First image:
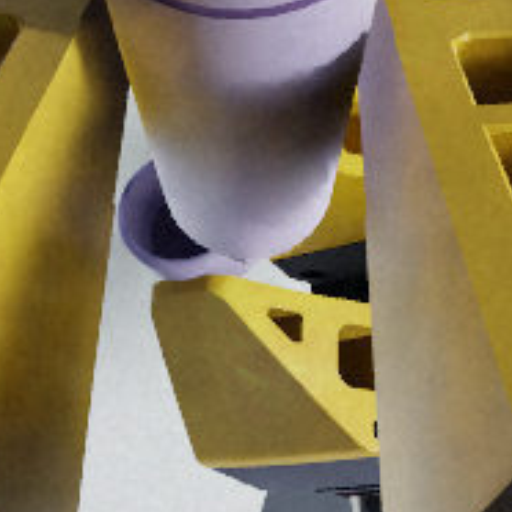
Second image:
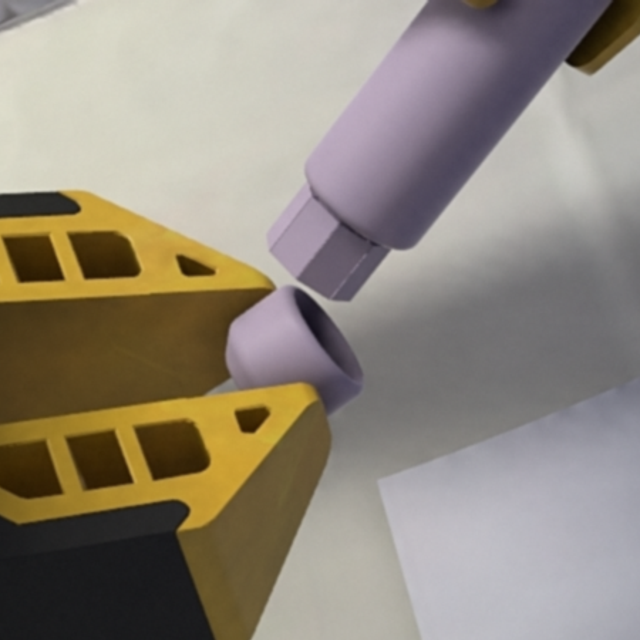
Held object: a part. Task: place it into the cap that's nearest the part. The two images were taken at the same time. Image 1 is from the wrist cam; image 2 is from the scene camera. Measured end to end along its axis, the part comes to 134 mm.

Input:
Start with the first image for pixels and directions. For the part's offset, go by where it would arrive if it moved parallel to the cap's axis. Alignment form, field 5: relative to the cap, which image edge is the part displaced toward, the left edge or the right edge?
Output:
Right edge
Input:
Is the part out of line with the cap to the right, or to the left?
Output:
right
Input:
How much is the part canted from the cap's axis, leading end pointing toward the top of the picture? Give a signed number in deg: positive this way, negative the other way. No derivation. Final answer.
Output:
7
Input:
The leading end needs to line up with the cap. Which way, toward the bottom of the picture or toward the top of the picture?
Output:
up
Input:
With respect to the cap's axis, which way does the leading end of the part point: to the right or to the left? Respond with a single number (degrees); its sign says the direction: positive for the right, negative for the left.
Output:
-16
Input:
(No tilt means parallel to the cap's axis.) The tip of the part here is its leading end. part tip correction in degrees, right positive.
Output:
16
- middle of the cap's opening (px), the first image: (180, 206)
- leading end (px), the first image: (248, 210)
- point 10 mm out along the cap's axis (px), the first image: (157, 181)
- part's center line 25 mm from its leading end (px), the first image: (246, 160)
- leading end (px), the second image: (308, 267)
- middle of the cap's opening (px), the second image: (328, 335)
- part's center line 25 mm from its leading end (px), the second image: (403, 145)
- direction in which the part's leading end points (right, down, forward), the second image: [-0.58, 0.73, 0.36]
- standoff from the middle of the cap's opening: 5.1 mm
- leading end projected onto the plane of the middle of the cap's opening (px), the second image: (281, 286)
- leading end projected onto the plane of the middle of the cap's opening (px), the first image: (258, 222)
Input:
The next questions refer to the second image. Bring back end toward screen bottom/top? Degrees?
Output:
Toward screen bottom, 15°
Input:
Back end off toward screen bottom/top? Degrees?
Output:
Toward screen top, 15°
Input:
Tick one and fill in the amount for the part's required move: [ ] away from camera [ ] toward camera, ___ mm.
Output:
Away from camera, 6.9 mm
